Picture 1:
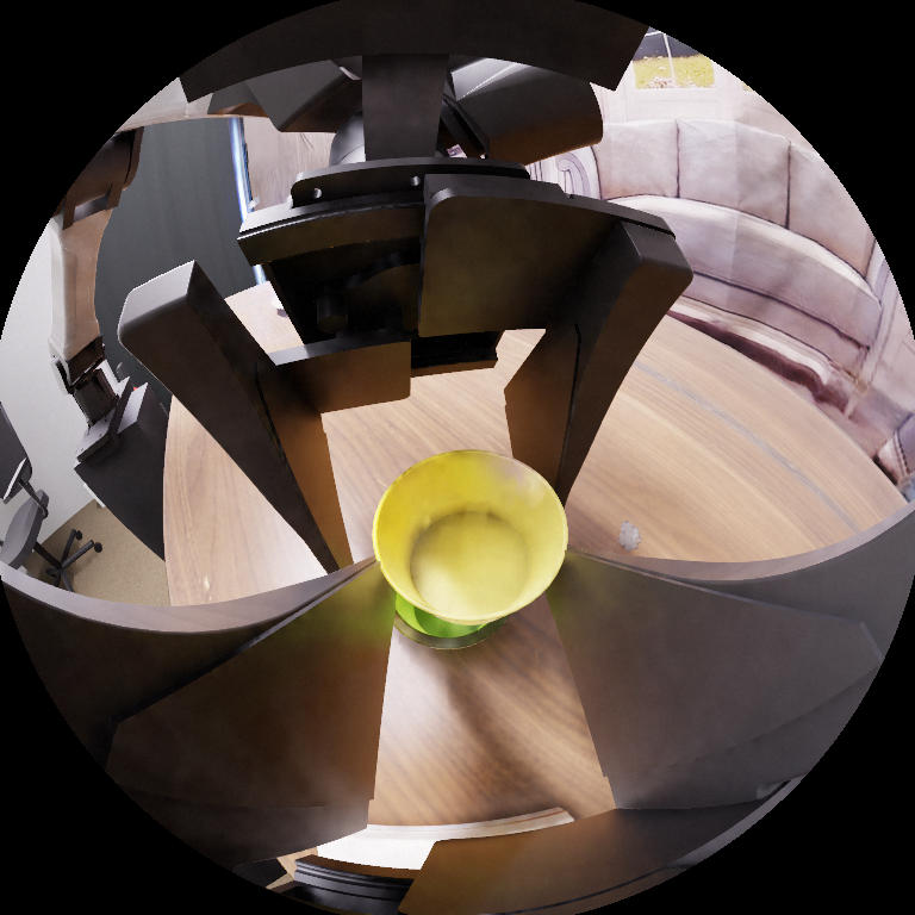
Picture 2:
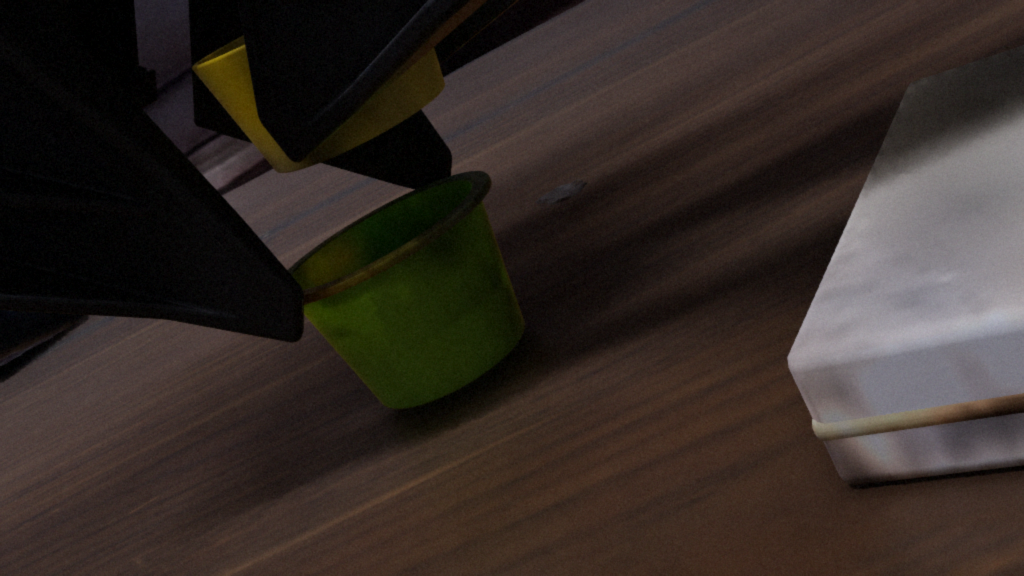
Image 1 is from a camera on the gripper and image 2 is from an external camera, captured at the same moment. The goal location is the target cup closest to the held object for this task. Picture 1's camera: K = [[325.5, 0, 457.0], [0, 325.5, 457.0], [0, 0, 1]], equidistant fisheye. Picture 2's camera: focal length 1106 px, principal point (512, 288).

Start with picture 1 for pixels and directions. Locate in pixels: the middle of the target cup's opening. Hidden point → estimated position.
(447, 579)

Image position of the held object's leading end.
(469, 563)

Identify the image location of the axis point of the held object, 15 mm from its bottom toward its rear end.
(470, 544)

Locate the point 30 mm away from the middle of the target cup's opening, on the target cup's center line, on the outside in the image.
(444, 544)

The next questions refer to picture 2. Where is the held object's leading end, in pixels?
(360, 126)

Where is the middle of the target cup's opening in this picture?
(378, 232)

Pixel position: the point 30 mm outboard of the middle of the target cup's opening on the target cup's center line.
(310, 115)

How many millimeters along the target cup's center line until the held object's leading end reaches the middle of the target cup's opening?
22.3 mm

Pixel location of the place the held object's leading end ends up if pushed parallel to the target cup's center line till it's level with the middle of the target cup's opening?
(409, 212)

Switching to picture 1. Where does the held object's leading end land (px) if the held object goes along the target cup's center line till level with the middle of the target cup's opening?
(468, 587)

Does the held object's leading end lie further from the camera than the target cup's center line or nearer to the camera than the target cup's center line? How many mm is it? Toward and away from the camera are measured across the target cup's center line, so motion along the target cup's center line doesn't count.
3.5 mm nearer

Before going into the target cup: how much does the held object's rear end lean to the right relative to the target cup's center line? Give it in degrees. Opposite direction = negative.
-1

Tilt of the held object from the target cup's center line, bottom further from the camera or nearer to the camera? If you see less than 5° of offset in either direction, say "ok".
ok

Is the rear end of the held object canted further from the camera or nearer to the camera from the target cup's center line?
Nearer

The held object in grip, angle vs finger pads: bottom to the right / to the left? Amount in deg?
1° right

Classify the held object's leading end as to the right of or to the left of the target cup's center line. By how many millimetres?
8.1 mm right

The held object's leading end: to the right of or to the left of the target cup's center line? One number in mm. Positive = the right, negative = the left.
8.1
